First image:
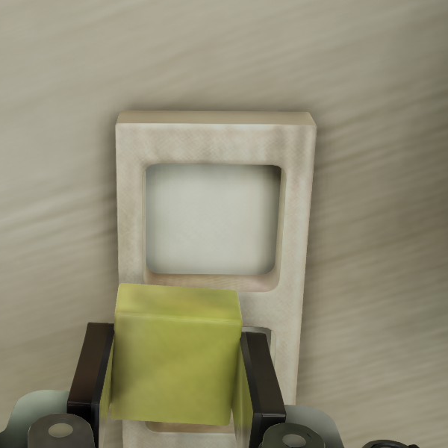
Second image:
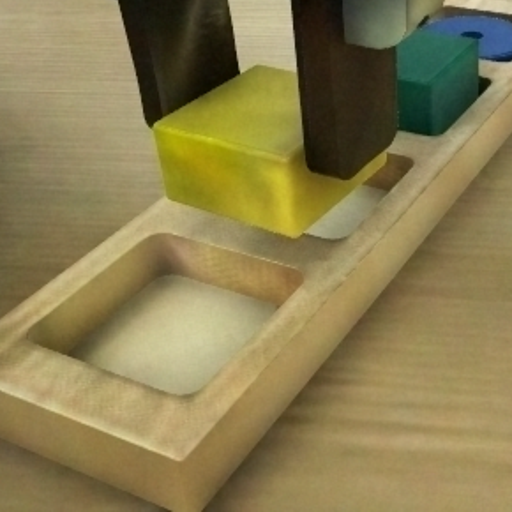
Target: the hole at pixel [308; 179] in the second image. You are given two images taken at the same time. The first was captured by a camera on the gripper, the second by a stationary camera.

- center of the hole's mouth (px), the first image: (208, 381)
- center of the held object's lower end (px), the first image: (174, 336)
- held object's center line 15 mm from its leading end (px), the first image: (174, 368)
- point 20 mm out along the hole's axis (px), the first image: (210, 423)
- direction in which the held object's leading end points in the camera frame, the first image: [-0.01, -0.38, 0.93]
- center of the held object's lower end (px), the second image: (279, 181)
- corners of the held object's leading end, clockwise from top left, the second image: (164, 201), (266, 133), (389, 163), (296, 241)
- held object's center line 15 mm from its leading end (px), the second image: (271, 114)
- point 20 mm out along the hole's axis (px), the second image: (301, 102)
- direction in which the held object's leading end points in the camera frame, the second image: [0.04, 0.87, 0.49]
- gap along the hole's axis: 16.1 mm
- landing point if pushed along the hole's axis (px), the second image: (287, 247)
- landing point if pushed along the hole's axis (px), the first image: (175, 307)
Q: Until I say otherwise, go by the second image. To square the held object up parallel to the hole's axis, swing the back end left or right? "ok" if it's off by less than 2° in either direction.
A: ok
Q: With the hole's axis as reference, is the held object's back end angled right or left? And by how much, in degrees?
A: left, 1°
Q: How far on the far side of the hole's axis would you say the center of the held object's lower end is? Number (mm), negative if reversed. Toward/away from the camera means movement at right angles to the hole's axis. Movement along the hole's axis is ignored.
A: -27.2
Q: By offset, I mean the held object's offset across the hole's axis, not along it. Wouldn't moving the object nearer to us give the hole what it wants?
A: No
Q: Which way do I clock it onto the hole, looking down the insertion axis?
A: Counterclockwise
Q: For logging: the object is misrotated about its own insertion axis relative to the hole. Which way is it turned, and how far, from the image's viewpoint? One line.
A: clockwise 4 degrees
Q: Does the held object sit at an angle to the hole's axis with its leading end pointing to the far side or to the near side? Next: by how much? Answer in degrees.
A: near side, 1°
